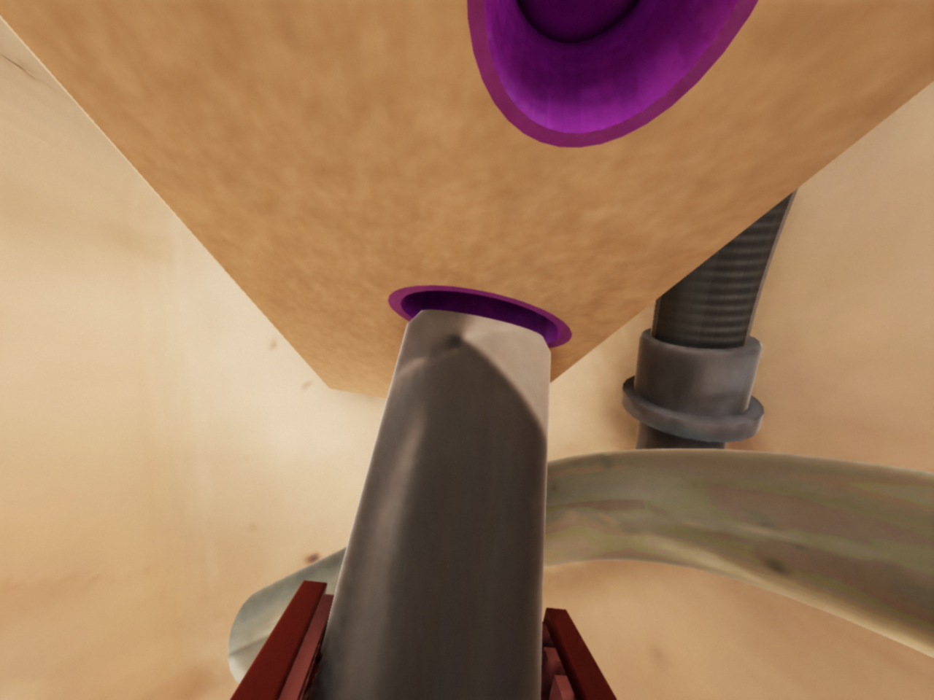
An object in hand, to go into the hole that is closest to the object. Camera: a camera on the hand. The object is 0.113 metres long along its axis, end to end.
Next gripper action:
Swing the object's rear end 7° closer to the camera, pivoting on its leading end. Shift the object 3.0 mm farther from the camera. Then slide it straight in.
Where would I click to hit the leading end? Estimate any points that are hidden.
(482, 325)
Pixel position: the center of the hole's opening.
(481, 321)
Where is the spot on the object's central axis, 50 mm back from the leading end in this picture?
(440, 608)
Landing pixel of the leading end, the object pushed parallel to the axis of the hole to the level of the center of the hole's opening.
(484, 314)
